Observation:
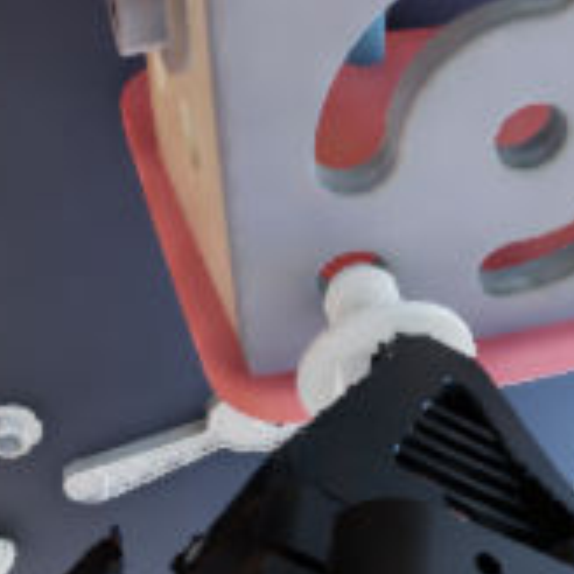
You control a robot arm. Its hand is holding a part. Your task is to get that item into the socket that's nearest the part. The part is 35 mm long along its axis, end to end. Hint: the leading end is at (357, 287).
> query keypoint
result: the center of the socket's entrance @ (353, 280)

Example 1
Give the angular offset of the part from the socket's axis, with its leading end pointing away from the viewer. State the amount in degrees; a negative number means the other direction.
1
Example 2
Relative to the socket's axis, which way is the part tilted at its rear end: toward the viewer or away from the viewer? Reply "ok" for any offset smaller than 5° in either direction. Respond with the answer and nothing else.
ok
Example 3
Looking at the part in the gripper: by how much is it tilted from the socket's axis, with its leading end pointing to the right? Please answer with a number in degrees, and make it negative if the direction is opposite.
0
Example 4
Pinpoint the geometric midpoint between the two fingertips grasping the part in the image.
(406, 393)
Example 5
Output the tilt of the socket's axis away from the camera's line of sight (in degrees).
45°
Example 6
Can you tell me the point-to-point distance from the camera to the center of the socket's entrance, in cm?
18.8 cm
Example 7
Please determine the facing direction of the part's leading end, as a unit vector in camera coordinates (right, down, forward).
[-0.24, -0.51, 0.83]
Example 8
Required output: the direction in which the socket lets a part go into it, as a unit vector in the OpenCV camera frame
[-0.25, -0.52, 0.82]
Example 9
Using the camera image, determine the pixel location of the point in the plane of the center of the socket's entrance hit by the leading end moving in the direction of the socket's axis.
(356, 285)
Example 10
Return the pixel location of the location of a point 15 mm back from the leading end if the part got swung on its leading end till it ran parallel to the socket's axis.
(375, 338)
